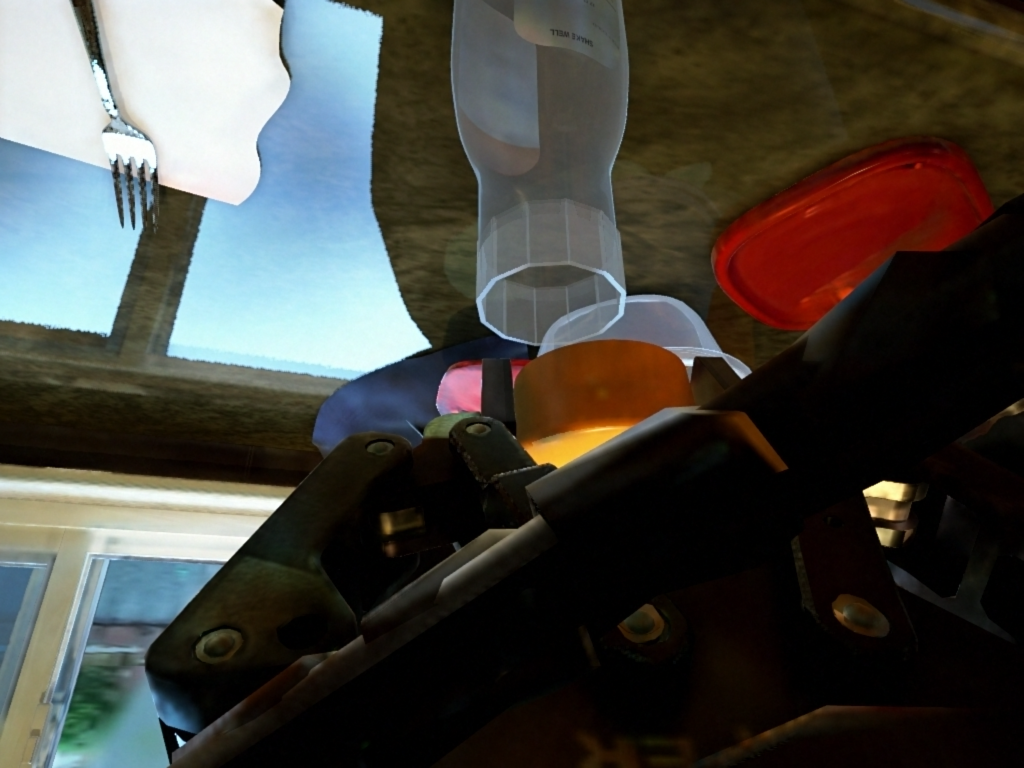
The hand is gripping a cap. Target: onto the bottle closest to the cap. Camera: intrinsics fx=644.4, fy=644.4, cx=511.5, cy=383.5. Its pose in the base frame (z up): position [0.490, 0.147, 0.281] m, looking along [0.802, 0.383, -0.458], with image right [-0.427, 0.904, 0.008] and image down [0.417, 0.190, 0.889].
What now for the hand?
Move the cap 1.1 cm left and 0.6 cm closer to the camera. Then guide it straight on.

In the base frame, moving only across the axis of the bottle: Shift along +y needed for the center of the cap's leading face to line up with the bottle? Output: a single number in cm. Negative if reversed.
-1.3

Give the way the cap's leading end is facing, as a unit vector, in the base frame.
[0.00, -0.02, -1.00]

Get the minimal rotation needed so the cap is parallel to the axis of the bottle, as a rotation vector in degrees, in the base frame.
[1, 0, 0]

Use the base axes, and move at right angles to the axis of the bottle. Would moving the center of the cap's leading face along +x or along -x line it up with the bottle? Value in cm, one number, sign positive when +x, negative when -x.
+0.1
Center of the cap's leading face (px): (599, 382)
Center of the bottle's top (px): (551, 307)
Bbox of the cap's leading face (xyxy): [514, 338, 686, 417]
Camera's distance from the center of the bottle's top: 17.7 cm
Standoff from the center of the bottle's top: 2.1 cm
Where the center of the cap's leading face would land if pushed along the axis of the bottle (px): (594, 315)
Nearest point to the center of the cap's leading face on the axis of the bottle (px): (554, 375)
